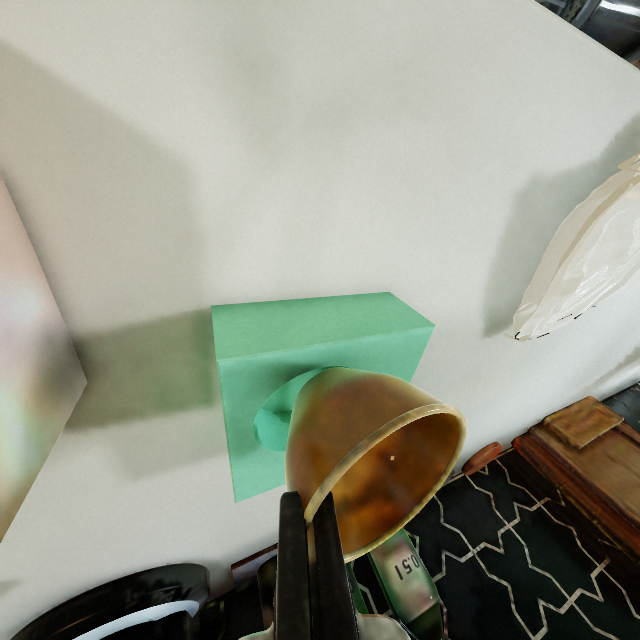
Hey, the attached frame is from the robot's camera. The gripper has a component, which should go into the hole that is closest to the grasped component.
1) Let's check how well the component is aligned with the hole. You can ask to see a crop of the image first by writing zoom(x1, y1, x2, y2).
zoom(130, 250, 520, 640)
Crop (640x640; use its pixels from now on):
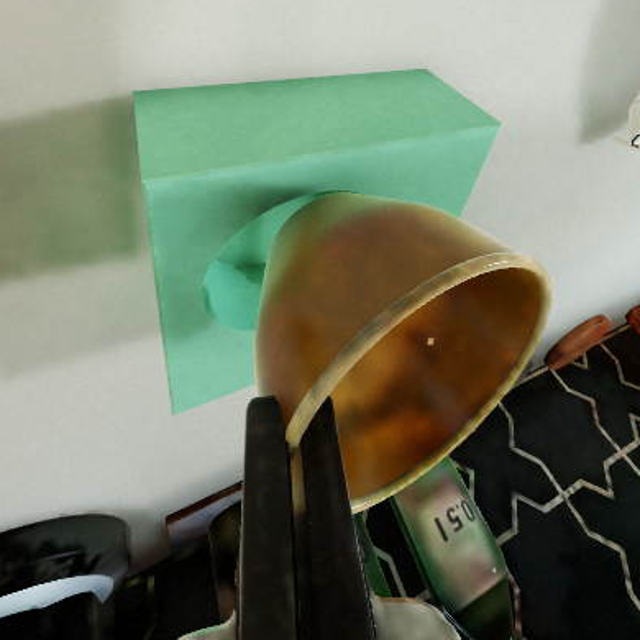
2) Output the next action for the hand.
Swing the component's rear end 7 degrees to the left and 6 degrees further from the camera, pivoting on its leading end. Shift the component 9 mm to the left and 13 mm further from the camera. Then slide it straight in.
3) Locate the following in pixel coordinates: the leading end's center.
(320, 240)
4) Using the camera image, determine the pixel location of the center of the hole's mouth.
(302, 266)
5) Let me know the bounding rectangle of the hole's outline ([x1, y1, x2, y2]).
[202, 190, 388, 330]
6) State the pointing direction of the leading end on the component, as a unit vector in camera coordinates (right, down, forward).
[-0.46, -0.40, 0.80]
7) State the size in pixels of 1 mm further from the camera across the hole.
1.7
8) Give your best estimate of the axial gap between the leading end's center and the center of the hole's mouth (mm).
3
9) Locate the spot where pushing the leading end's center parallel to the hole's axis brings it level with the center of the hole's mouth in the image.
(316, 233)
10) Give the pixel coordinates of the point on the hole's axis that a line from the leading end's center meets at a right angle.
(306, 274)
